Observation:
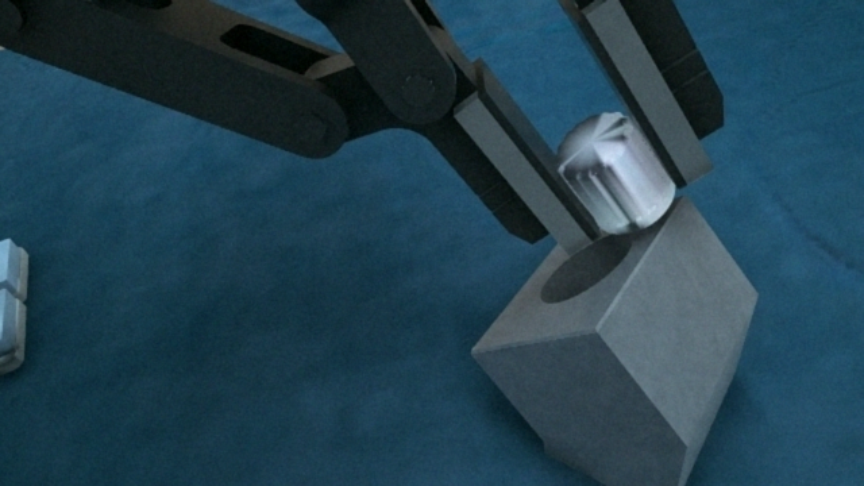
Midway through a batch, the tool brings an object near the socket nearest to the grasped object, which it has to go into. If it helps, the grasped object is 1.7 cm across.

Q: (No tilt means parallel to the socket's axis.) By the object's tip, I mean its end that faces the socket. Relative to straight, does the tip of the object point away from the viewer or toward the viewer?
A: away
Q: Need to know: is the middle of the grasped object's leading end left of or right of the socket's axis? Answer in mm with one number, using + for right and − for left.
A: 15.5
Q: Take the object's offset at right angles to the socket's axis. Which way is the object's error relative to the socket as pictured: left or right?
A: Right
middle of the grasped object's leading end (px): [632, 198]
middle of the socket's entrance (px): [585, 267]
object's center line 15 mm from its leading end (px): [597, 151]
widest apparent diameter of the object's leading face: 89 px
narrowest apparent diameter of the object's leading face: 60 px
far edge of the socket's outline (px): [577, 252]
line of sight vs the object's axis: 45°
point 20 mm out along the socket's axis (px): [526, 191]
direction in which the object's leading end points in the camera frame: [0.62, 0.53, 0.58]
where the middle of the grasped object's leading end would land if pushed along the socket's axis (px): [648, 220]
